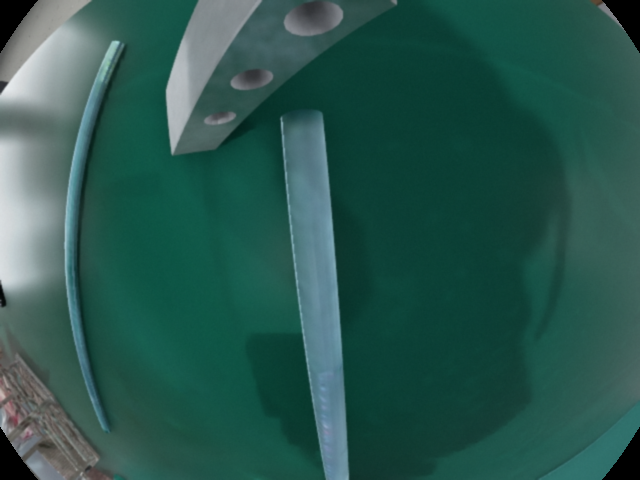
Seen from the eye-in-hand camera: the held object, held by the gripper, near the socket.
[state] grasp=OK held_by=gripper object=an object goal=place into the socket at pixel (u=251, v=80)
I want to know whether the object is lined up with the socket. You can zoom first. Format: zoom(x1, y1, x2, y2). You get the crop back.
zoom(90, 0, 430, 340)
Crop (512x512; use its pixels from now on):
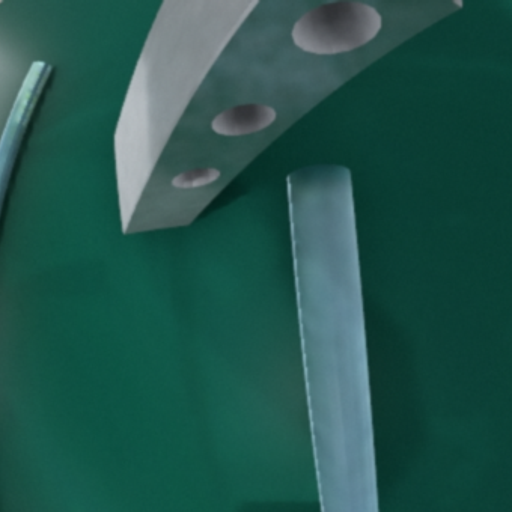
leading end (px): (318, 175)
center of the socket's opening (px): (243, 120)
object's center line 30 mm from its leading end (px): (341, 425)
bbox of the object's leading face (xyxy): [287, 164, 349, 184]
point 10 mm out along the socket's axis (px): (255, 192)
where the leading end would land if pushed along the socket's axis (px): (304, 107)
